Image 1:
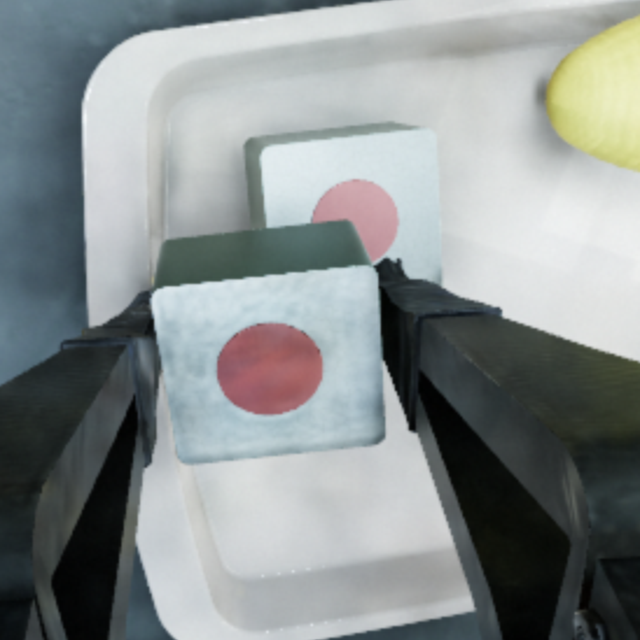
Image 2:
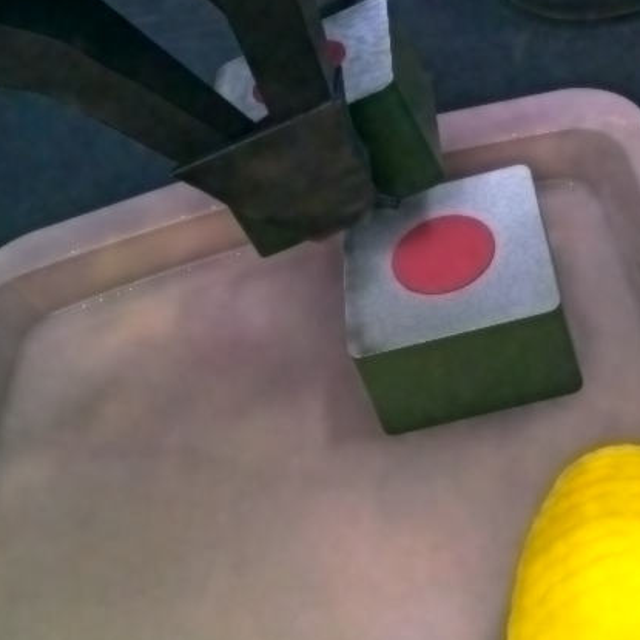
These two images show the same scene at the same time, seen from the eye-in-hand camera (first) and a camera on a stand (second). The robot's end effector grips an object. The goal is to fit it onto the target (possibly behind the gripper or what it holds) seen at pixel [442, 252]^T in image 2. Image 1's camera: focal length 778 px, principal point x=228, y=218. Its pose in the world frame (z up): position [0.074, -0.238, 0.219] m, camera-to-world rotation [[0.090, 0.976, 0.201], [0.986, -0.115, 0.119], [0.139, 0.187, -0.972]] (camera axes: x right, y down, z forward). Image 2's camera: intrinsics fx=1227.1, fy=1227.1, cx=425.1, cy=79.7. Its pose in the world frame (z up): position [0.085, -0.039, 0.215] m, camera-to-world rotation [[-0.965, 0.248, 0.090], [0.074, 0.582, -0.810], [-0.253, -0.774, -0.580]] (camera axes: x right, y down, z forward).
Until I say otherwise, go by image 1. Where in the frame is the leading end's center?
x=265, y=311
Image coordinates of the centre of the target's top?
x=355, y=224
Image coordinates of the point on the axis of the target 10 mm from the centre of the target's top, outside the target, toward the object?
x=371, y=234
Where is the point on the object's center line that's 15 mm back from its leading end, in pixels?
x=270, y=350
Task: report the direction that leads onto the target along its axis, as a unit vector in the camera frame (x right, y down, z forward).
[-0.14, -0.19, 0.97]
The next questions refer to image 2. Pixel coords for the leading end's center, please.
x=351, y=167
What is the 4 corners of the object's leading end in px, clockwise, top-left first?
x=270, y=153, x=432, y=82, x=447, y=185, x=260, y=264
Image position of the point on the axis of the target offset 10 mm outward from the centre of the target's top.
x=427, y=210
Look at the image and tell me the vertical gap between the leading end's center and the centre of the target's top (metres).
0.006
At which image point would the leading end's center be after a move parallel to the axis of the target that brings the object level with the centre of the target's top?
x=361, y=191
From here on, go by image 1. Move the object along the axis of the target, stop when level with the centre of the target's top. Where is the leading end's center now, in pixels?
x=259, y=302
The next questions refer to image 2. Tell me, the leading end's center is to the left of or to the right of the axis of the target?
Left
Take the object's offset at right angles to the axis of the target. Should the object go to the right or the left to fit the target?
It should go to the right.
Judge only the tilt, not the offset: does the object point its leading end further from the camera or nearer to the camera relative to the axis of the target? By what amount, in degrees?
9° nearer
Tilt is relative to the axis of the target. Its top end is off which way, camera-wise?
Away from the camera.
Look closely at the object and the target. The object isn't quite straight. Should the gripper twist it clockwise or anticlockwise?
clockwise
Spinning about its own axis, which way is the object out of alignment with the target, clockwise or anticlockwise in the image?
It's out anticlockwise.
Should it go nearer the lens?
Yes
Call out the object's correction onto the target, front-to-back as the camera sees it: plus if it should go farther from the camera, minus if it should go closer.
-23 mm
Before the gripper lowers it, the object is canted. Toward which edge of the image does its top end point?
Left
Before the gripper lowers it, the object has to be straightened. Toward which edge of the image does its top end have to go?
Right
